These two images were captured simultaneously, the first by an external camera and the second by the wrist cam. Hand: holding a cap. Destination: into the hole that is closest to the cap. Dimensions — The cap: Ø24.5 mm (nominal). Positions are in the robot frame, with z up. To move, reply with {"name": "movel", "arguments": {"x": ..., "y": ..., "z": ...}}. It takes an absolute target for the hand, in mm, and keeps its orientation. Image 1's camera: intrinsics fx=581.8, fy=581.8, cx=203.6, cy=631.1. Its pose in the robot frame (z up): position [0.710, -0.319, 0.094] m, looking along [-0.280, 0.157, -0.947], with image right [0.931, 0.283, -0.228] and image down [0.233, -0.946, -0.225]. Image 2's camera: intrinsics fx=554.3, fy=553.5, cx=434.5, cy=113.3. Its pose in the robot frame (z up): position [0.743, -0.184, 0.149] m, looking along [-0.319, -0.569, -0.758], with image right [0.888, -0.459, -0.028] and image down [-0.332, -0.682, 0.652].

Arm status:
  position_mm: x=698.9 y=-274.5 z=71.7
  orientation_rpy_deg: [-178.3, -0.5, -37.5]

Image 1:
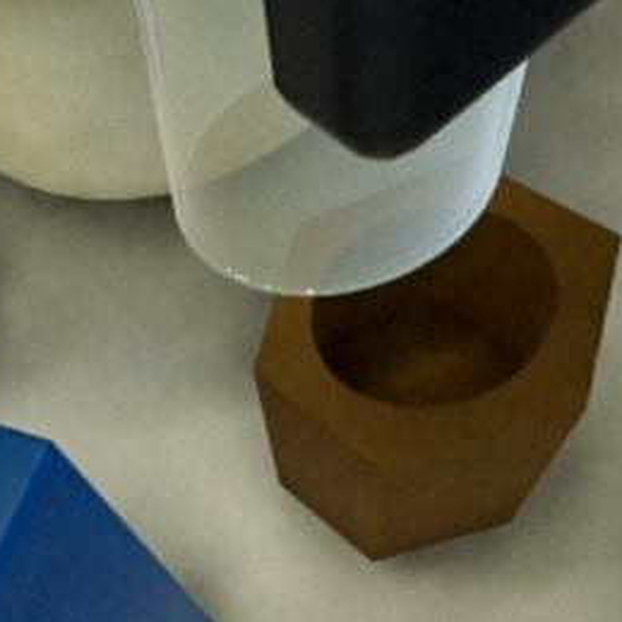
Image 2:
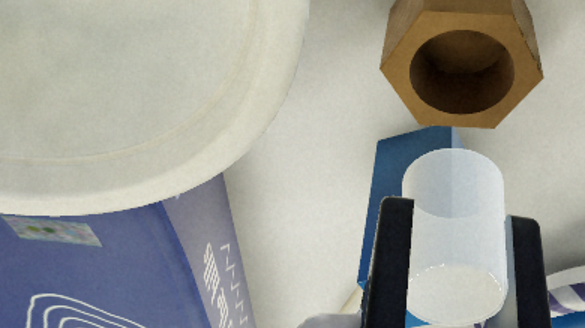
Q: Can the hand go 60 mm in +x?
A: {"name": "movel", "arguments": {"x": 758.9, "y": -274.5, "z": 71.7}}
